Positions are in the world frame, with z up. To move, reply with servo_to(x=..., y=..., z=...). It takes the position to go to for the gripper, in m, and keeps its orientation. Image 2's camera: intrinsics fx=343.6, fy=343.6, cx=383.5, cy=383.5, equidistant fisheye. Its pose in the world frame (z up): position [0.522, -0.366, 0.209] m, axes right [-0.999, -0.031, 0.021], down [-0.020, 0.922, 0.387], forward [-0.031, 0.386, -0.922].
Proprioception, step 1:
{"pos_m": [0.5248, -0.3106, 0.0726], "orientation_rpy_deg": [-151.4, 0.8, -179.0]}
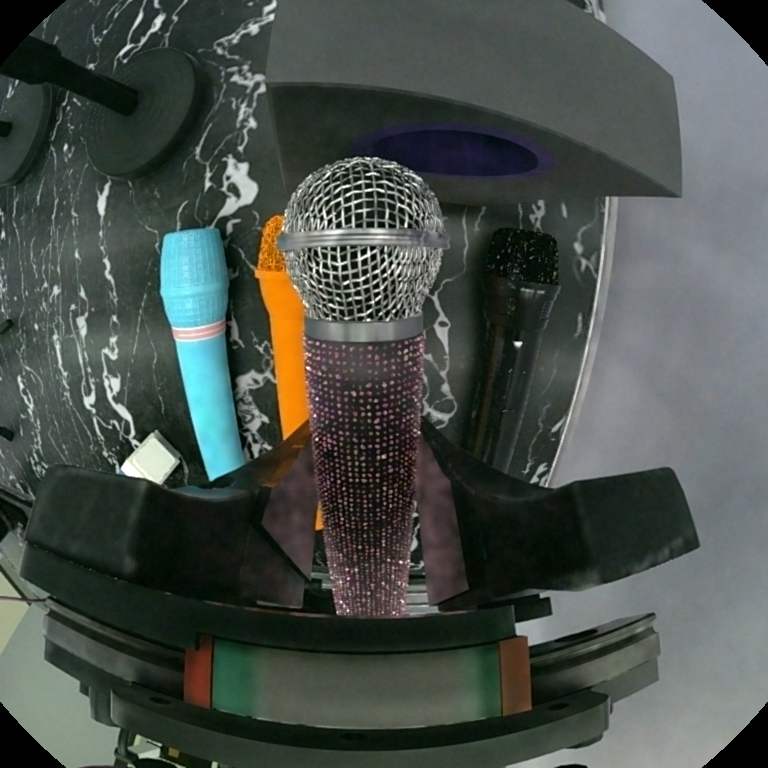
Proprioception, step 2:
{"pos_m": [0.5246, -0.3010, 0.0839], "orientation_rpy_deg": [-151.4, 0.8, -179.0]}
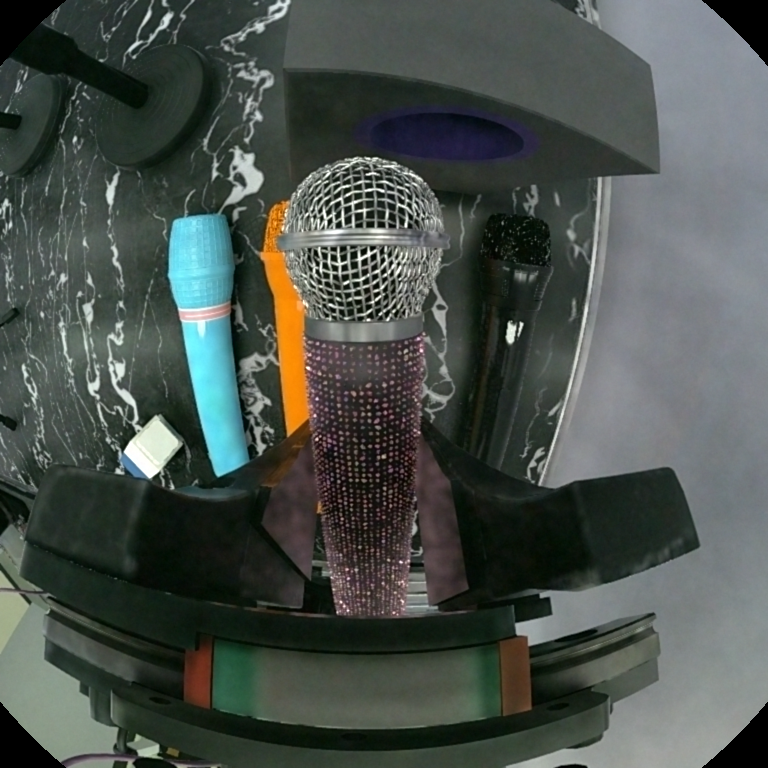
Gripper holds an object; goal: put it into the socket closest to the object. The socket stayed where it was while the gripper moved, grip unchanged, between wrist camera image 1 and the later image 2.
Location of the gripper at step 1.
[0.5248, -0.3106, 0.0726]
